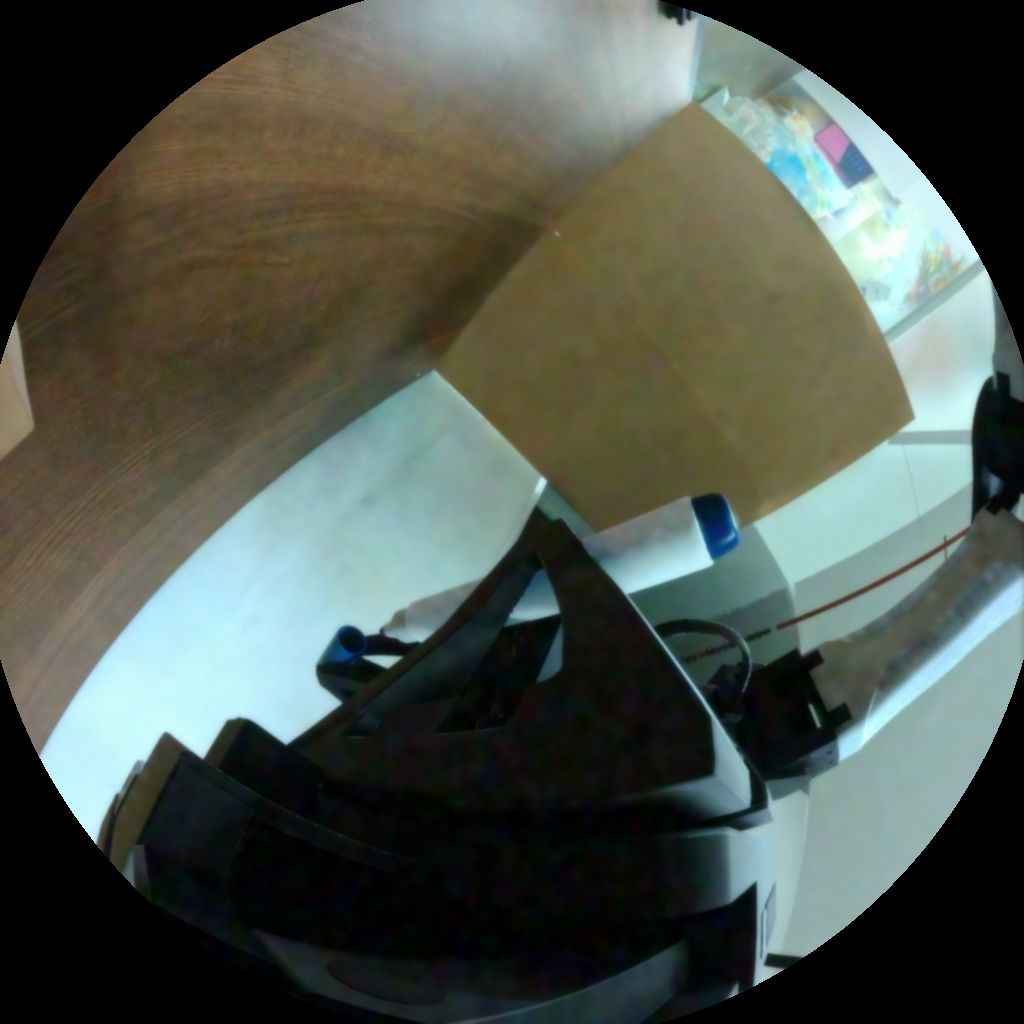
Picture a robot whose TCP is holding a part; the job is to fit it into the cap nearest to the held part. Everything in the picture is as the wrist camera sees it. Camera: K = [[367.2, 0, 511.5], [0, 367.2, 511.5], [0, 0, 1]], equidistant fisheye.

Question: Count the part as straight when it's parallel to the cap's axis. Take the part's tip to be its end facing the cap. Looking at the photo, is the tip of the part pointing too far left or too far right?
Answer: It's pointing too far left.
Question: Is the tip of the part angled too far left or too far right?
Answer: Too far left
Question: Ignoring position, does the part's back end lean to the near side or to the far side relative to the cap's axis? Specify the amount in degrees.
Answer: near side, 11°
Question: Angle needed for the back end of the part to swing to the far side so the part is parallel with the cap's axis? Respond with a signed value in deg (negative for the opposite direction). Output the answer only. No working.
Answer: 11
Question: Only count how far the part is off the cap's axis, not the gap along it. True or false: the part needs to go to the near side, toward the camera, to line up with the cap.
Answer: False
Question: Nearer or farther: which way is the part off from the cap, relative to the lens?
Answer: Nearer
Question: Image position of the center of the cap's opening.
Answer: [351, 639]
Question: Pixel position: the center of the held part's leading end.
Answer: [380, 631]
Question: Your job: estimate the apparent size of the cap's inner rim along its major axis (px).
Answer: 30 px
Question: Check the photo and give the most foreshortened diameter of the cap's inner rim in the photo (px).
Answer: 23 px
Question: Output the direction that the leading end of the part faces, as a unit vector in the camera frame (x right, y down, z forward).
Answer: [-0.78, 0.36, 0.51]
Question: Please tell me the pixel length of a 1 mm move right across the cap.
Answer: 2.2
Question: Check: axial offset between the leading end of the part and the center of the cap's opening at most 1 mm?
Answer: no
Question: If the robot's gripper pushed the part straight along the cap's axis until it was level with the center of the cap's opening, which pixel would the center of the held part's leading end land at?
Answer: [359, 655]
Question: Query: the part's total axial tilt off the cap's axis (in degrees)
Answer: 20°
